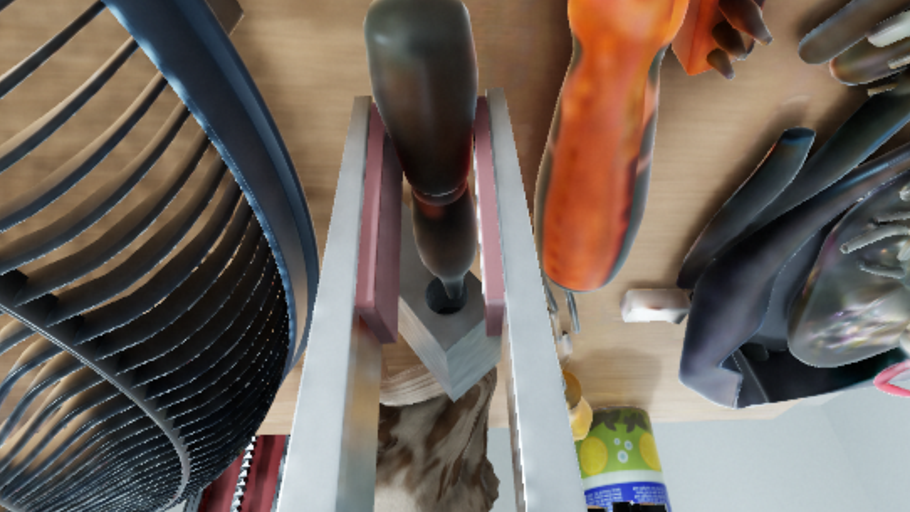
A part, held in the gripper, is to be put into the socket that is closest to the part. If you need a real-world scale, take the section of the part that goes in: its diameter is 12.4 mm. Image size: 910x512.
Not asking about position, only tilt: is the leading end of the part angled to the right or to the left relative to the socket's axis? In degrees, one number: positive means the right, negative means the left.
1
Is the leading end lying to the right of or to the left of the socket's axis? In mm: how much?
Right, 2.5 mm
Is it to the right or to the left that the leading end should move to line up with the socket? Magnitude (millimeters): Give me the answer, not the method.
Left, 2.5 mm
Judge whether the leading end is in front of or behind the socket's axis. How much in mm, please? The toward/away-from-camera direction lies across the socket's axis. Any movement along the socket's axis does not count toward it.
In front, 0.6 mm
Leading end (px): (454, 294)
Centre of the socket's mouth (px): (446, 294)
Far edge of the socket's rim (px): (444, 274)
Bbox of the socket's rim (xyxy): [424, 274, 469, 315]
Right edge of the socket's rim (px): (468, 291)
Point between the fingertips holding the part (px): (434, 132)
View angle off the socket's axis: 29 deg
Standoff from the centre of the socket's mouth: 0.1 mm
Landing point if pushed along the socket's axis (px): (454, 294)
